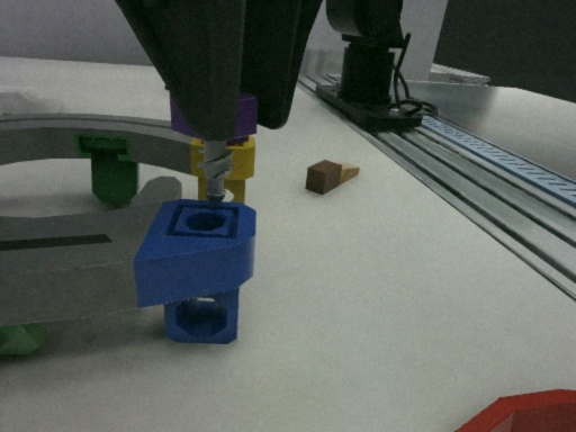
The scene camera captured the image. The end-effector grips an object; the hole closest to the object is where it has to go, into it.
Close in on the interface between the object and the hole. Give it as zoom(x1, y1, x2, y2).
zoom(150, 110, 300, 260)
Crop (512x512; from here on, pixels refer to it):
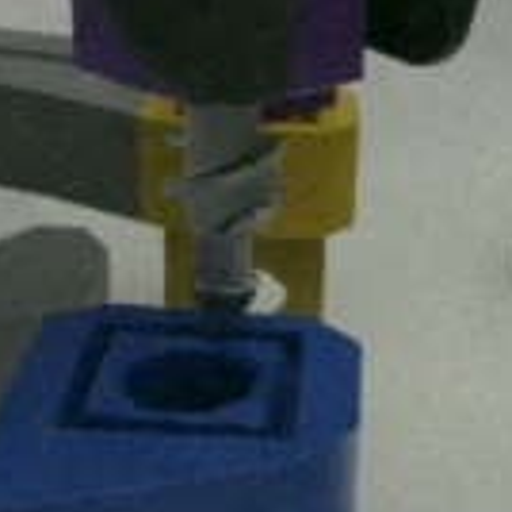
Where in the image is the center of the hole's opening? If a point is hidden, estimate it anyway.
(186, 374)
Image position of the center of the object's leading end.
(224, 305)
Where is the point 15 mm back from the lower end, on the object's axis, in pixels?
(223, 157)
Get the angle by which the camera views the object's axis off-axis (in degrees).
66°
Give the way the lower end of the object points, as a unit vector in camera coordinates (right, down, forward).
[-0.07, 0.90, 0.43]
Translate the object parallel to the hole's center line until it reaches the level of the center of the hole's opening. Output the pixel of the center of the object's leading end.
(224, 321)
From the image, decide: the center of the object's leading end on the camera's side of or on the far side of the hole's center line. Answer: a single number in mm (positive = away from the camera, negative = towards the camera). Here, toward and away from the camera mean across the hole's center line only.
+11
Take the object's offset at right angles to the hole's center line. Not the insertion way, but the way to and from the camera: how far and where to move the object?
11 mm closer to the camera
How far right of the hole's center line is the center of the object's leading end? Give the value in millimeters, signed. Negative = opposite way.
+4
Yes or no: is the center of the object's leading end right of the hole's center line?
yes
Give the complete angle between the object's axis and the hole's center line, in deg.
2°
